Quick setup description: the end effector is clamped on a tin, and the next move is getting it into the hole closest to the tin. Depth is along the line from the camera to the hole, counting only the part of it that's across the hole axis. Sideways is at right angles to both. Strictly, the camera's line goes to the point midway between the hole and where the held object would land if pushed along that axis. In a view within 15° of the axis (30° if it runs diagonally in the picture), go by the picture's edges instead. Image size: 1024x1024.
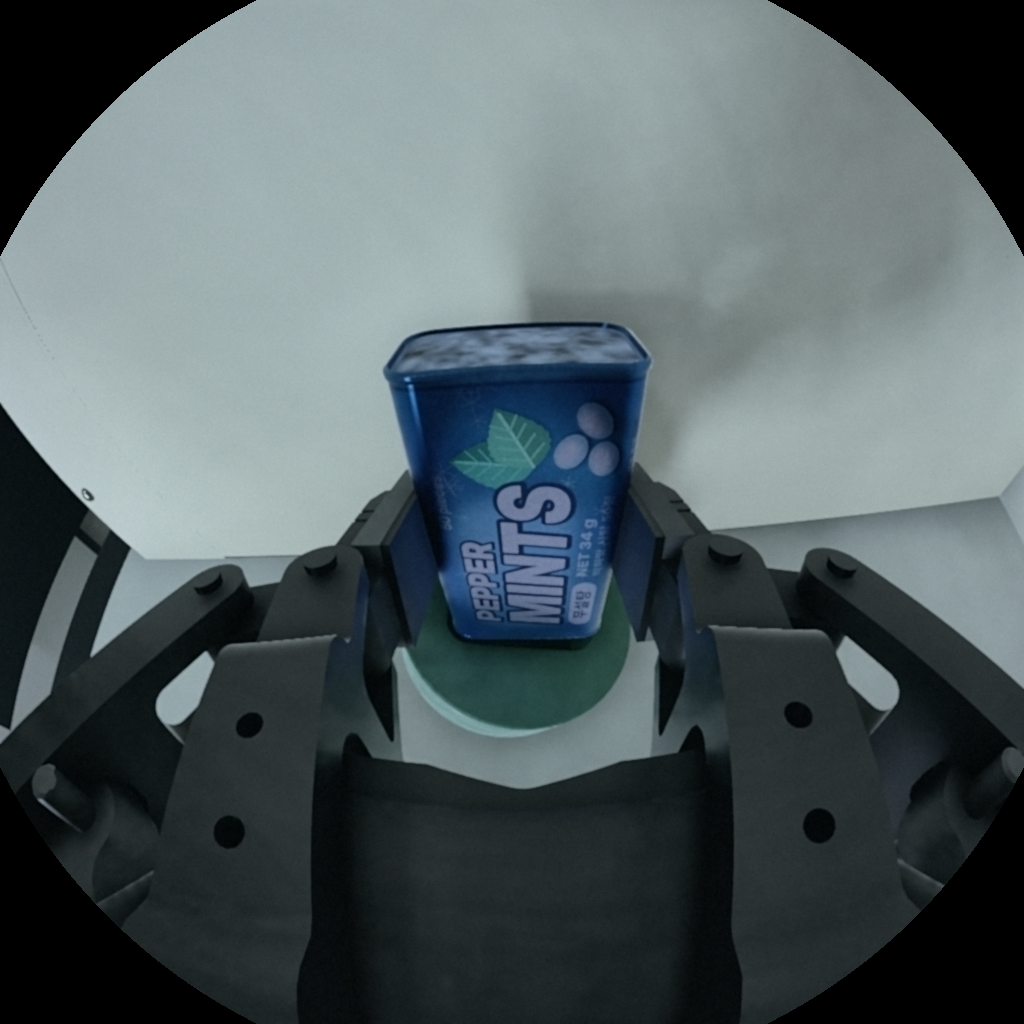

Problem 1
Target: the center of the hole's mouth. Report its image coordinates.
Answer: (522, 607)

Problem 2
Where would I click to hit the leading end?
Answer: (526, 605)

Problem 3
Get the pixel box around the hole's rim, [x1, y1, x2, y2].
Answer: [444, 562, 593, 651]

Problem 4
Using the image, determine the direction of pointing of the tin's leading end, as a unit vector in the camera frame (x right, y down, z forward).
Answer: [0.03, 0.72, 0.69]

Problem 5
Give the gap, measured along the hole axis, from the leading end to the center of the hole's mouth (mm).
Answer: 6.8

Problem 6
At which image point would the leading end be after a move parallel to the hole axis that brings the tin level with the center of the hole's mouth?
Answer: (520, 614)

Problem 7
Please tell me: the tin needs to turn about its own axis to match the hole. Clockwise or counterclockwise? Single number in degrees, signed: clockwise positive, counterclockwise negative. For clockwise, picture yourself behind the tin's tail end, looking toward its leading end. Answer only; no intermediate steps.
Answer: -1

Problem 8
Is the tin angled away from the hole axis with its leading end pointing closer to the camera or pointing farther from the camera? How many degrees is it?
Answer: 0°

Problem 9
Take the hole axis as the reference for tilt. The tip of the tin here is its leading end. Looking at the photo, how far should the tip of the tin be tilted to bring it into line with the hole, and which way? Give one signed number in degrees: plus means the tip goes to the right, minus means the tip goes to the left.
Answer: -17°

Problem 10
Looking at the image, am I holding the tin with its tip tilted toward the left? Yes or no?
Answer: No

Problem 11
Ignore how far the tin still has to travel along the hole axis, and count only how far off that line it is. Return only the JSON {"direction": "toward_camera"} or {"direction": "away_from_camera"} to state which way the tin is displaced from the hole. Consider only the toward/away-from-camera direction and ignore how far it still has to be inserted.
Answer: {"direction": "toward_camera"}
